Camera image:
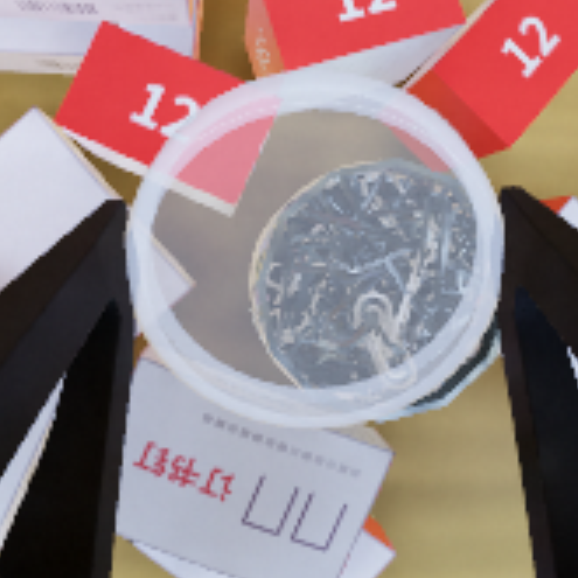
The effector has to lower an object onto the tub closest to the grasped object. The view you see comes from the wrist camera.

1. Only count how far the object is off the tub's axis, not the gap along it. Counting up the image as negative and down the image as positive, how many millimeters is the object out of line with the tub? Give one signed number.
-7.6 mm

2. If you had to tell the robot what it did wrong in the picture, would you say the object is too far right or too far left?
I'd say it's too far left.

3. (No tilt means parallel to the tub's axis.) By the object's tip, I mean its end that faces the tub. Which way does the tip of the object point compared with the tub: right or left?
Right

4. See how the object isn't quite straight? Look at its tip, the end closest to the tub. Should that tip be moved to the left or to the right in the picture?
Left

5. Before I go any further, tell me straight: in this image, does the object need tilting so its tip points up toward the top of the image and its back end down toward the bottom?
No
